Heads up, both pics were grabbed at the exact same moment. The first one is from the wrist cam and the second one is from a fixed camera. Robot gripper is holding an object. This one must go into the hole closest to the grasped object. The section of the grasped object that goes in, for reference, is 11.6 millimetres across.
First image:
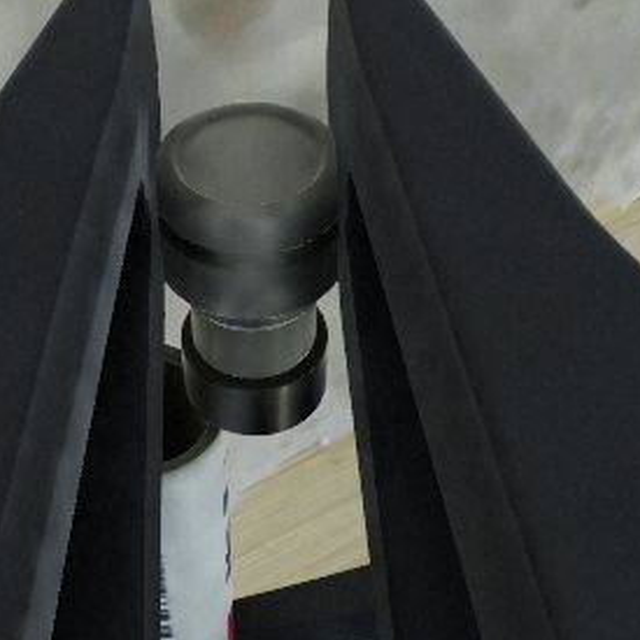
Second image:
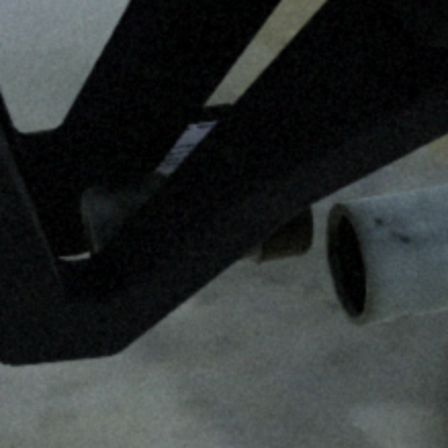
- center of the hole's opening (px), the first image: [139, 405]
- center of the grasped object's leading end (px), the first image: [255, 382]
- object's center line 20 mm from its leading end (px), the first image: [250, 203]
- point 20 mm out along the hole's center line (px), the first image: [121, 236]
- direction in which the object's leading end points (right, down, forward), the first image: [-0.02, 0.79, 0.61]
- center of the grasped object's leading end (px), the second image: [297, 207]
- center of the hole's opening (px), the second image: [346, 265]
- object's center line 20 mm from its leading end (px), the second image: [132, 239]
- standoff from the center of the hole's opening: 3 mm
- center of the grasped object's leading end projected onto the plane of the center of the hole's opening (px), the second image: [320, 203]
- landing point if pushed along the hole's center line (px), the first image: [255, 402]
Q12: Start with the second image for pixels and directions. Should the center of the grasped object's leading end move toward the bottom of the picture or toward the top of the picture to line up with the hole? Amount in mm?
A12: down, 8 mm
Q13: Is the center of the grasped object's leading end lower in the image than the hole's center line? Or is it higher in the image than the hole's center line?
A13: higher
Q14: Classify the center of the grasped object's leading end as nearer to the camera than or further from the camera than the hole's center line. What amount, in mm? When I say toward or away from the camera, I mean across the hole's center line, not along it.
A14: further, 6 mm
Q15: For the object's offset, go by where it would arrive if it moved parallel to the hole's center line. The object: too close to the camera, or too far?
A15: Too far
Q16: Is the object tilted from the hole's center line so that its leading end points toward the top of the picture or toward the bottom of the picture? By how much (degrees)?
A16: up, 1 degree
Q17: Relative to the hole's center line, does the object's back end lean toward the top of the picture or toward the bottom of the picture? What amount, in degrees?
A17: down, 1 degree
